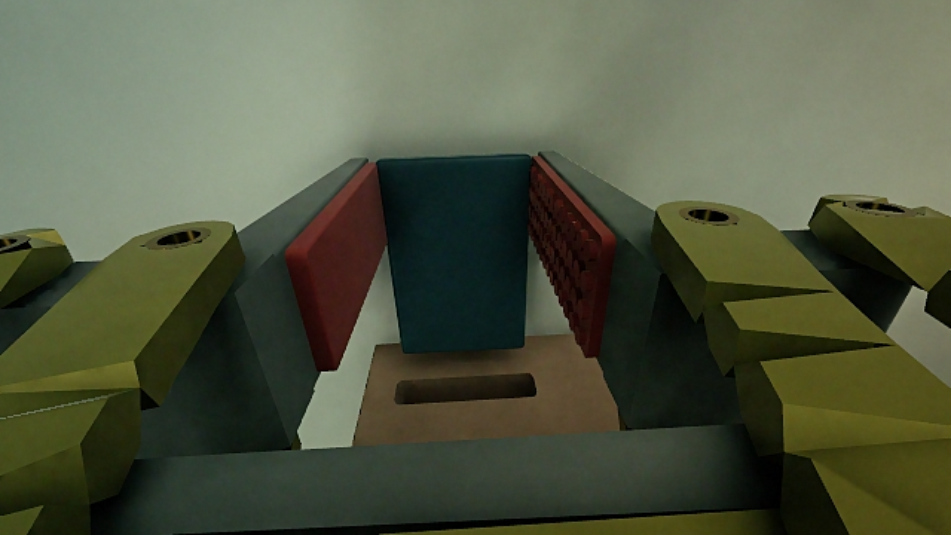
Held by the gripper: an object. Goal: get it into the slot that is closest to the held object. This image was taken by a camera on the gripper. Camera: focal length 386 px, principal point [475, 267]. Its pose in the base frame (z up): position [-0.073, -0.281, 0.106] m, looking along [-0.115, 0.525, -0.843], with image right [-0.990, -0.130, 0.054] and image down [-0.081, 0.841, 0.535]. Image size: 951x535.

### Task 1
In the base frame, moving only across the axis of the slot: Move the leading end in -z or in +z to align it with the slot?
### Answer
+z
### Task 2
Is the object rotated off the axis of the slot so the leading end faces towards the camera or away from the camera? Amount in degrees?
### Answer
towards, 5.4°
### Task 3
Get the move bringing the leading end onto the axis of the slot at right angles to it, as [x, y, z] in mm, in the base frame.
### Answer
[0.0, 0.0, 10.2]
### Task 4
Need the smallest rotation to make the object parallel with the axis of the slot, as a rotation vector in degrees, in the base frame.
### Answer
[-5, -1, 0]
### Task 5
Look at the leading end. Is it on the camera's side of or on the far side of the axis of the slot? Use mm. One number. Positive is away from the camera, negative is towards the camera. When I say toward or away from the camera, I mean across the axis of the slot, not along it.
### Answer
10
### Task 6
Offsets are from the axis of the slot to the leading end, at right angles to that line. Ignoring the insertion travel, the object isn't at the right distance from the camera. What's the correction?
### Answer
Bring it closer to the camera.
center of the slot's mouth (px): [465, 388]
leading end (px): [463, 348]
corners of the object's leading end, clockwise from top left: [403, 346], [522, 340], [525, 350], [401, 356]
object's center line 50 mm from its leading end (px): [456, 201]
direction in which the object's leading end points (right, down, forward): [0.03, 0.89, 0.45]
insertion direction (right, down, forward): [0.03, 0.84, 0.54]
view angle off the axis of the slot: 40.2°
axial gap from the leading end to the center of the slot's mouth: 8 mm
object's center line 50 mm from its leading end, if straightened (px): [455, 208]
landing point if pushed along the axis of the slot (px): [464, 364]
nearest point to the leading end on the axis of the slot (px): [464, 371]
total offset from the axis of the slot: 10 mm
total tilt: 5.4°
